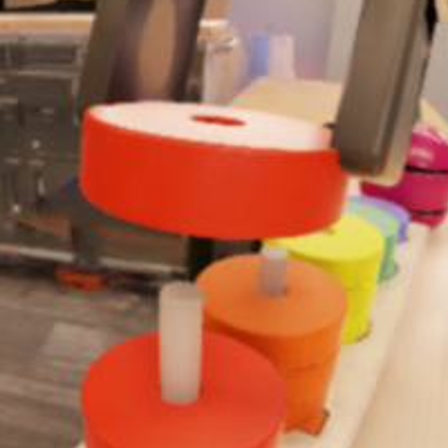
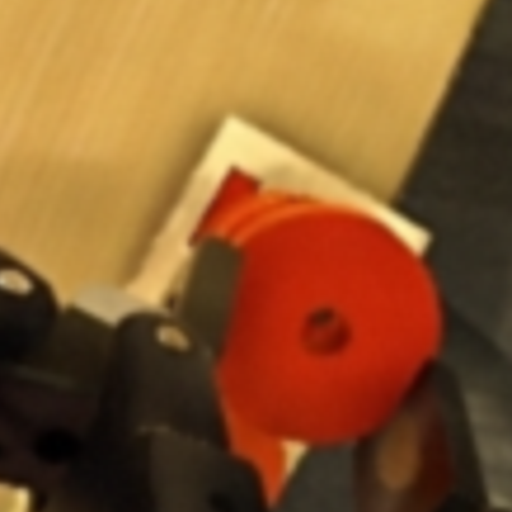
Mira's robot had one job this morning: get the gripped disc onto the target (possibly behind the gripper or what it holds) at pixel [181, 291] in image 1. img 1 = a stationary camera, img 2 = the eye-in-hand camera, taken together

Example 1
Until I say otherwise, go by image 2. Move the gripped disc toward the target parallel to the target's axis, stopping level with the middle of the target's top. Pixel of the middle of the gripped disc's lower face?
(299, 298)
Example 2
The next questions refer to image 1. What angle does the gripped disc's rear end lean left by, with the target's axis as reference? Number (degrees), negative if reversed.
-3
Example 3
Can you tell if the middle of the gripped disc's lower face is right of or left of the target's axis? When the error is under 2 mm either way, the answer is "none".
right
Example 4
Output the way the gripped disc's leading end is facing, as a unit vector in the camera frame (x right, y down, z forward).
[-0.14, 0.95, 0.27]
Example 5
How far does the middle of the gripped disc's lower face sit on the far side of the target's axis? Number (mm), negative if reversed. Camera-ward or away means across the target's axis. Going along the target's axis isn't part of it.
-2
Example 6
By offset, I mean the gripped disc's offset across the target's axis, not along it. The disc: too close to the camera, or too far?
Too close
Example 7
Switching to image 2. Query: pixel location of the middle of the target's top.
(319, 307)
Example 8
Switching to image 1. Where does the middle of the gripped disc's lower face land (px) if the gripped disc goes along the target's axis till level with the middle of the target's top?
(206, 297)
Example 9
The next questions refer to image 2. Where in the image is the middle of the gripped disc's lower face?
(315, 314)
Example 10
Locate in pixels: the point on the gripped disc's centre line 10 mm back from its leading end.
(323, 331)
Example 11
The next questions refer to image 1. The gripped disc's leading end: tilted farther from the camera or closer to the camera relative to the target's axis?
closer
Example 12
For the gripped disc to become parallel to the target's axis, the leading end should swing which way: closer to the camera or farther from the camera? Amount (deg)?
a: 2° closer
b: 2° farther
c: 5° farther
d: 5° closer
c
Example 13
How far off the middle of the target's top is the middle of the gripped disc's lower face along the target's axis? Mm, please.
17 mm
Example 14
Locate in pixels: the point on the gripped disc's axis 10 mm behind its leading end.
(220, 122)
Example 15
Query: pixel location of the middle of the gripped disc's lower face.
(211, 193)
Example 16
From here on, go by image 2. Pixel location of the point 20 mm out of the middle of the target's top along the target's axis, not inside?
(342, 327)
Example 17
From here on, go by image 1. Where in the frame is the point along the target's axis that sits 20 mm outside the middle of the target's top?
(185, 168)
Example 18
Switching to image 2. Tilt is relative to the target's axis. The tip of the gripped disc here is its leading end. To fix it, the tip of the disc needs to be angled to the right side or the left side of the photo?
It needs to be angled to the left side.
